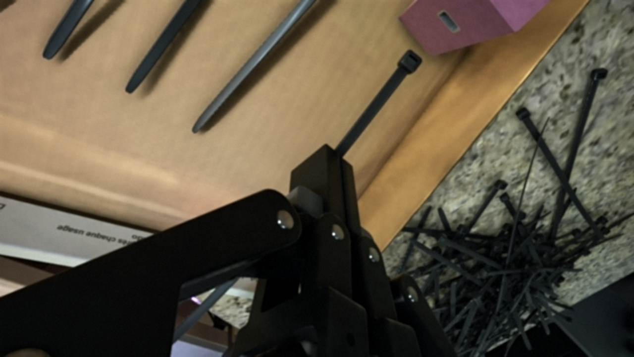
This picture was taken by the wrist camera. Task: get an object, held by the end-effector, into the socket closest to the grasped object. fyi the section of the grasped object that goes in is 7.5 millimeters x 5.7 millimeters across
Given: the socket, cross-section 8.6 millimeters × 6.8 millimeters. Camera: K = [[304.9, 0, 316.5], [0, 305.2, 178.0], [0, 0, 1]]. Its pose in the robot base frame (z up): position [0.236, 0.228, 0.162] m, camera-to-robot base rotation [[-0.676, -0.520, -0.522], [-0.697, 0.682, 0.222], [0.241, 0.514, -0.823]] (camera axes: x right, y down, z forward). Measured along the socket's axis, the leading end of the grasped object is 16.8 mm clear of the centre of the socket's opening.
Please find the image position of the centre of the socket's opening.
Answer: (448, 21)
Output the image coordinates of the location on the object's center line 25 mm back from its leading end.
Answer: (372, 105)
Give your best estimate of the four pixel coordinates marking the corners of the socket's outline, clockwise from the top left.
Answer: (438, 15), (444, 10), (459, 28), (452, 32)
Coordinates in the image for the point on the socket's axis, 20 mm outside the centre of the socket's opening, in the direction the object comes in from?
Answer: (408, 62)
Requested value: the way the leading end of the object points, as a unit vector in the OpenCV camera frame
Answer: [0.64, -0.75, -0.16]
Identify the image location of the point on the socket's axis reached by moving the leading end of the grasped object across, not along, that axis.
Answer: (414, 55)
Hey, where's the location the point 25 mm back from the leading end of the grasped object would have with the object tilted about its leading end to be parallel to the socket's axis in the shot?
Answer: (368, 102)
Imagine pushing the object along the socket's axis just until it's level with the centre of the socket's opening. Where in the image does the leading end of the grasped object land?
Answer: (449, 20)
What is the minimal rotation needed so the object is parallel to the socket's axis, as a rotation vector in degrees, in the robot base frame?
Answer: [-6, 0, -2]
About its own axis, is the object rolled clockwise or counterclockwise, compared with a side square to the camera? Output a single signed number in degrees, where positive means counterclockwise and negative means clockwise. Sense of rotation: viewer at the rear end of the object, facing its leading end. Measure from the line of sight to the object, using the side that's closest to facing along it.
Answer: -5
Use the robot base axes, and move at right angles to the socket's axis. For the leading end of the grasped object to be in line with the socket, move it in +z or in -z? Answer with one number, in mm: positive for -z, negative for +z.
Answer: 1.4
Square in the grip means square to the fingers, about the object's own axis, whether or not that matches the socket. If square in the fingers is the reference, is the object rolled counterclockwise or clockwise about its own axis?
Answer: Counterclockwise
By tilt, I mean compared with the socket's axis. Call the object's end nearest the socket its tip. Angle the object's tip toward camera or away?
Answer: toward
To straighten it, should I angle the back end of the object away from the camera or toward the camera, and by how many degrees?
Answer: Away from the camera, 4 degrees
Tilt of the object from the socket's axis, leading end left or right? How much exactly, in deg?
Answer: 5 degrees left
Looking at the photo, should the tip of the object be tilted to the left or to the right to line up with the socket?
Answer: To the right.
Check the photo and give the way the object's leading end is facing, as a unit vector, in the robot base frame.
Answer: [0.03, -0.99, -0.10]
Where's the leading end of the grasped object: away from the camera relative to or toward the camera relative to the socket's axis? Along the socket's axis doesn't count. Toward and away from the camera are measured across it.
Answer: Toward
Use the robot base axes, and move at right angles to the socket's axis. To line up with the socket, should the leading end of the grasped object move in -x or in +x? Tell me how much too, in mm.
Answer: 0.8 mm -x
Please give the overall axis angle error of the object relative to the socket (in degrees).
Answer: 6
